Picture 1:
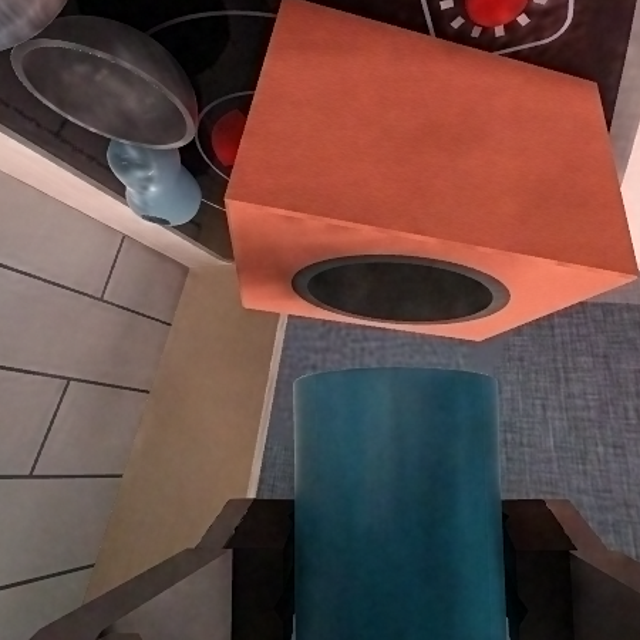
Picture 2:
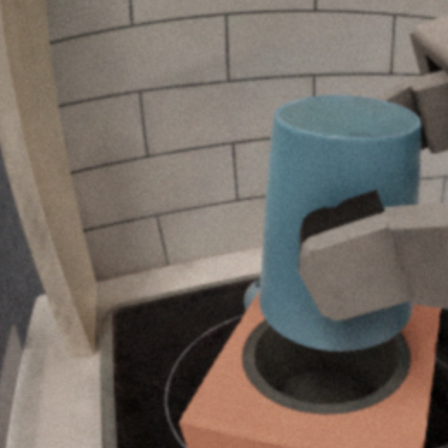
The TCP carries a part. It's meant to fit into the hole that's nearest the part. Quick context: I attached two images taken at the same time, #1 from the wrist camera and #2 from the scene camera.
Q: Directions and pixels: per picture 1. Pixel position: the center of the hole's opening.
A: [398, 297]
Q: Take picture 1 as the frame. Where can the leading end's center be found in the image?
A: [394, 383]
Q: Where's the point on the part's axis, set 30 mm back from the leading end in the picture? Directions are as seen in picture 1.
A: [398, 561]
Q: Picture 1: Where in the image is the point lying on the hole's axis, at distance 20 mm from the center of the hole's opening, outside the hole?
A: [393, 385]
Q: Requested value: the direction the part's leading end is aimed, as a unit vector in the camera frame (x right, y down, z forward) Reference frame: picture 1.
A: [0.00, -0.88, 0.47]
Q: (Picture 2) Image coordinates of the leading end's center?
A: [336, 297]
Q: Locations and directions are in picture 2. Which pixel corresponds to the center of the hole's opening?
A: [326, 350]
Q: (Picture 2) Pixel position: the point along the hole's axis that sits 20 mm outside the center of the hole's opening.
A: [327, 296]
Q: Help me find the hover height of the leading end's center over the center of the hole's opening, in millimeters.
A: 19.8 mm
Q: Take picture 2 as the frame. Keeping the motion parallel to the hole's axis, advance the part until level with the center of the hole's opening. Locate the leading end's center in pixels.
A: [334, 351]
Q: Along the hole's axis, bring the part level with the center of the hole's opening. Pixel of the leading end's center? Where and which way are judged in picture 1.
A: [399, 294]
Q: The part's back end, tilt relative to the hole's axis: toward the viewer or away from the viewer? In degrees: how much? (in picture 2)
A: Toward, 5 deg
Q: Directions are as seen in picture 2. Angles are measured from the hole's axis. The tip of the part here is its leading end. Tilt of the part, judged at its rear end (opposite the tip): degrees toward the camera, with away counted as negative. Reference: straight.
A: 5°
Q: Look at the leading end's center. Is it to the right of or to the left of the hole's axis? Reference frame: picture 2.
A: Right
